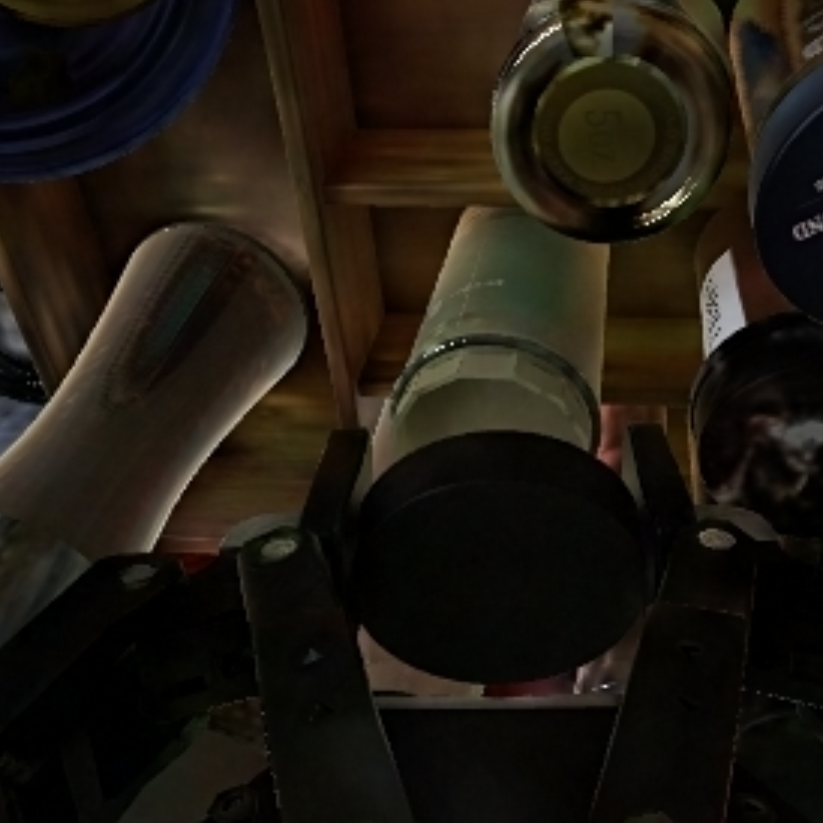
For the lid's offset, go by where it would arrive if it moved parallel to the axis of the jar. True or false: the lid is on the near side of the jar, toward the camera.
True
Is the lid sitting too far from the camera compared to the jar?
No
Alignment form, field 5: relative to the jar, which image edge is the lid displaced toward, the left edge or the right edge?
Right edge
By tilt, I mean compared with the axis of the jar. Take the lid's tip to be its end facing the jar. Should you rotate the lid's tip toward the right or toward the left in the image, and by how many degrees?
Toward the right, 8°
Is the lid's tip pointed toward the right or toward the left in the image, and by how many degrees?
Toward the left, 8°
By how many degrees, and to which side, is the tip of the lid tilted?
8° to the left
